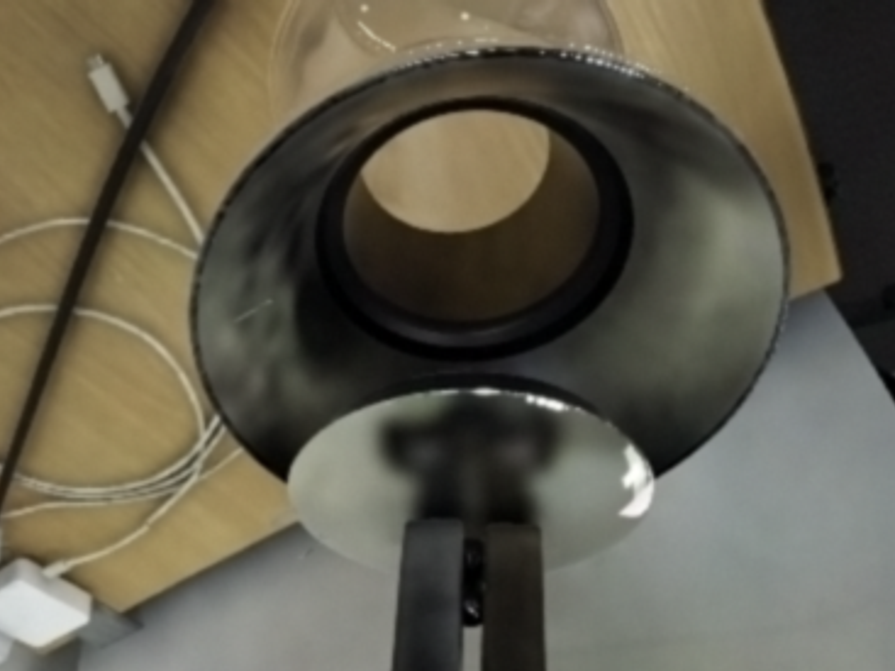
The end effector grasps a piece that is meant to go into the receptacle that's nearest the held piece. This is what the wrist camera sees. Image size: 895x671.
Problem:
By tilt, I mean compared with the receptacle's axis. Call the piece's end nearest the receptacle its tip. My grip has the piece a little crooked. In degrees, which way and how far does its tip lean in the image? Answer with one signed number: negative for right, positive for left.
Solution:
-7°
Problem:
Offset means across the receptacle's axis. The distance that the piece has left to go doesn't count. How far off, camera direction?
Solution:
16.2 mm too far from the camera.
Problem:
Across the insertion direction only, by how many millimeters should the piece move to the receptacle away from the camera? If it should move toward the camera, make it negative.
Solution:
-16.2 mm
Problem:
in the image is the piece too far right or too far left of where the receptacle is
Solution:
too far left
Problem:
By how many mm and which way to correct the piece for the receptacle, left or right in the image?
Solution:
7.4 mm right
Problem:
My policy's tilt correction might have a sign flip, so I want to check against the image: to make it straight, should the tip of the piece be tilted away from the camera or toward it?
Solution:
The tip should be tilted away from the camera.
